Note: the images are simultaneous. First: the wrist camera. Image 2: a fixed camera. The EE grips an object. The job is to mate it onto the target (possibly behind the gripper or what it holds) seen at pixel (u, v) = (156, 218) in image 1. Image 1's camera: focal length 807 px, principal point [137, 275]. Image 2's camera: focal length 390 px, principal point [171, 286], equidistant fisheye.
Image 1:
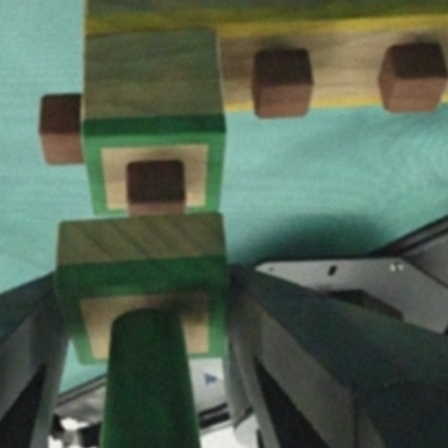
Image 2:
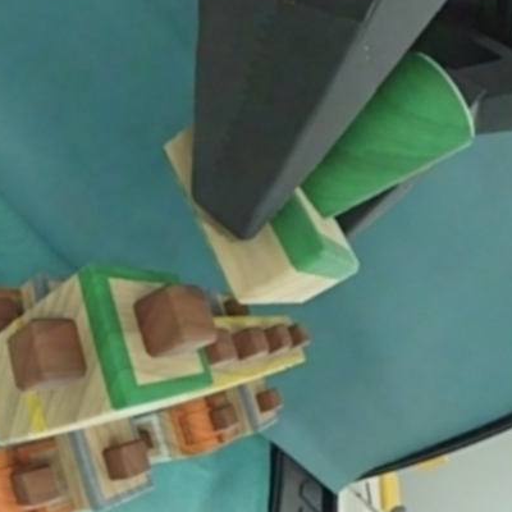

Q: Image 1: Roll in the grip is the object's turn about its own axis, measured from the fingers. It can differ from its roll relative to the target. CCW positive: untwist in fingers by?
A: -2°
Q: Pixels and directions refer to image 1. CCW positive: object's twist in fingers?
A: +2°
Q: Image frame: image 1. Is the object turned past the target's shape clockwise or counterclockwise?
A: counterclockwise
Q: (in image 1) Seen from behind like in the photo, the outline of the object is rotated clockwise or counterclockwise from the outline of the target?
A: counterclockwise
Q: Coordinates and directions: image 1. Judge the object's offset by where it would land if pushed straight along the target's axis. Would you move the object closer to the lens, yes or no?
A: No
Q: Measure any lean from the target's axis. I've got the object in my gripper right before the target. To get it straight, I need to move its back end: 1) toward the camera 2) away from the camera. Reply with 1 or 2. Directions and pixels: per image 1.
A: 2
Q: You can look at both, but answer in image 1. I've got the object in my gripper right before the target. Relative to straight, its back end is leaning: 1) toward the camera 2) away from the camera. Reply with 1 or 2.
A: 1
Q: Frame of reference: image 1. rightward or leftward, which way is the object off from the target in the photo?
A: leftward
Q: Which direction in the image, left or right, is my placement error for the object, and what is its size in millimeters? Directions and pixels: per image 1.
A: Left, 2.8 mm
